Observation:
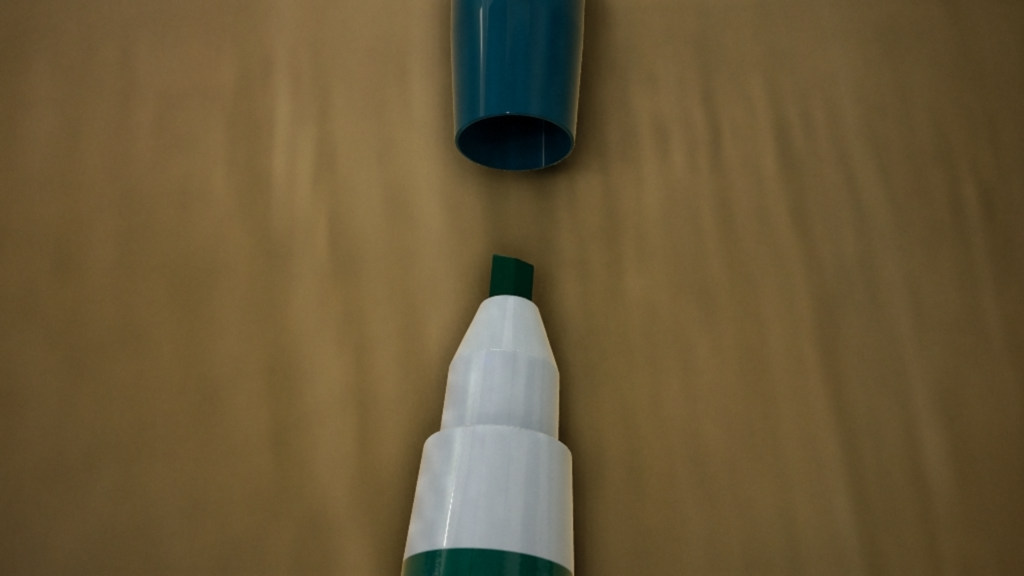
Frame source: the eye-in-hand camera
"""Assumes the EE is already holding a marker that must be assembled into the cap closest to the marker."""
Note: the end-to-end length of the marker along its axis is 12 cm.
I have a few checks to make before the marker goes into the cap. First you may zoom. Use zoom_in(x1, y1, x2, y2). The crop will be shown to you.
zoom_in(290, 50, 810, 570)
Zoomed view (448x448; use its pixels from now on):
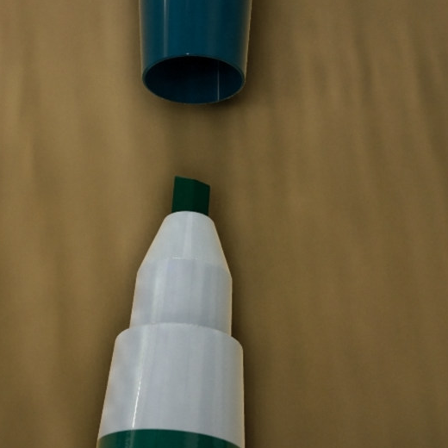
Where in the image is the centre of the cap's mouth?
(193, 80)
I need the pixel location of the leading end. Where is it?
(189, 174)
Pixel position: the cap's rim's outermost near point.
(194, 55)
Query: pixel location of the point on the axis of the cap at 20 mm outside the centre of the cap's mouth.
(190, 220)
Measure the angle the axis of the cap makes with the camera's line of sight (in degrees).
61
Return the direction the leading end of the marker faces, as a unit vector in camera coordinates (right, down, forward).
[0.07, -0.88, 0.47]
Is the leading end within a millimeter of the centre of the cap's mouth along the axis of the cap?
No
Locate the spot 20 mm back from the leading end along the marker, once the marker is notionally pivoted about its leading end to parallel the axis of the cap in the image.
(185, 319)
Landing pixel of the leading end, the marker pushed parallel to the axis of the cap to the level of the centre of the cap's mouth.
(190, 98)
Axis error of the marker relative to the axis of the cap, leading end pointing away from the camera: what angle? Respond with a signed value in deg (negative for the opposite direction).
6
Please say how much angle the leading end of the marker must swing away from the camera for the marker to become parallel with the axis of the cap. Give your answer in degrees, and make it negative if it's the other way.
-6
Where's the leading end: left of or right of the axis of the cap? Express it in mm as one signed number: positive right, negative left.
-0.3
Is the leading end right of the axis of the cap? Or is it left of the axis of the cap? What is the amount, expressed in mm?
0.3 mm left
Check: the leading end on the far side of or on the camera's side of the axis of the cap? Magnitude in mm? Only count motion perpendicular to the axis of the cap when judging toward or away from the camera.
5.0 mm to the far side
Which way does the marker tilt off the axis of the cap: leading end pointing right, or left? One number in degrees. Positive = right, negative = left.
3
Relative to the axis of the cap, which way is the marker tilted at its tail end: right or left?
Left
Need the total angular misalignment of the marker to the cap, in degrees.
7
